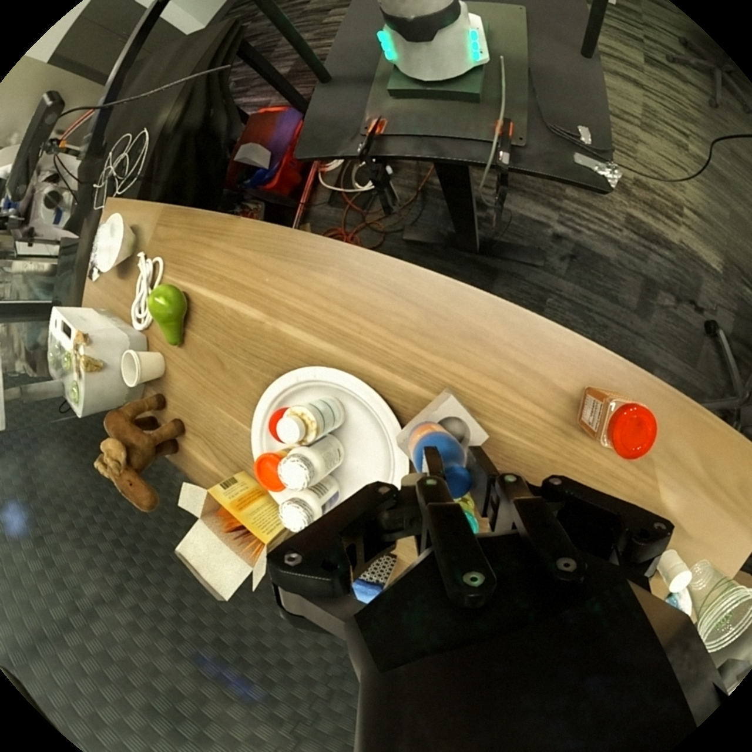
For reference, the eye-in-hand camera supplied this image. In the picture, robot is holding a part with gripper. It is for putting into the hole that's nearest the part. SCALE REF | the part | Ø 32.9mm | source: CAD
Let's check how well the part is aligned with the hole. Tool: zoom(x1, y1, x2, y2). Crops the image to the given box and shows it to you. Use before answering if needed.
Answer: zoom(360, 380, 520, 540)
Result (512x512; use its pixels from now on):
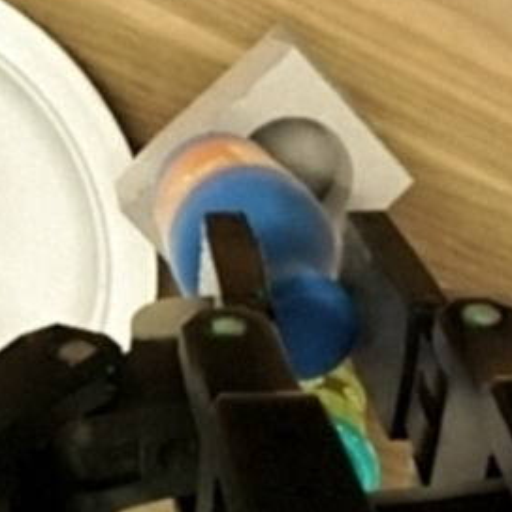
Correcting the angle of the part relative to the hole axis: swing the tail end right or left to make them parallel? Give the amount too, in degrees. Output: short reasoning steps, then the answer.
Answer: Leading end at (216,195)
50 mm back along its center line: (247,242)
If it were straight, that would be at (247,246)
The difference has a component of 0.6 px left
At about 4.83 px/mm, that's 0.6 / 4.83 = 0.1 mm
Its tail end leans asin(0.1 / 50) = 0° that way
=> 0°
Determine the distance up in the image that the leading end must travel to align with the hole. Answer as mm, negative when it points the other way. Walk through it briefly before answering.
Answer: Leading end at (216,195), hole at (292,179)
Gap along the axis ≈ 14.8 mm
Pushed straight in, it lands at (209,183)
Its miss has a component of 3.3 px down in the image
Scale that way ≈ 3.69 px/mm
Offset = 3.3 / 3.69 = 0.9 mm
=> 0.9
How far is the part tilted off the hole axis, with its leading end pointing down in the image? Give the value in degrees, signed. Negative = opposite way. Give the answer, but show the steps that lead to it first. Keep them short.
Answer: Leading end at (216,195)
50 mm back along its center line: (247,242)
If it were straight, that would be at (247,246)
The difference has a component of 3.9 px up in the image
At about 4.72 px/mm, that's 3.9 / 4.72 = 0.8 mm
Its tail end leans asin(0.8 / 50) = 1° that way, so its leading end points down in the image
=> 1
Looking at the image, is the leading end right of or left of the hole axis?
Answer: Left
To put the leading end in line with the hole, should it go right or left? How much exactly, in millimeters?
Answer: Right, 22.3 mm
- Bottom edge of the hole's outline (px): (290,241)
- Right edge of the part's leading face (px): (281,194)
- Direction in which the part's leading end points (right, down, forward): [0.03, 0.00, 1.00]
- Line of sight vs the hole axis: 16°
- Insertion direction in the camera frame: [0.03, -0.01, 1.00]
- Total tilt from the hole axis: 1°
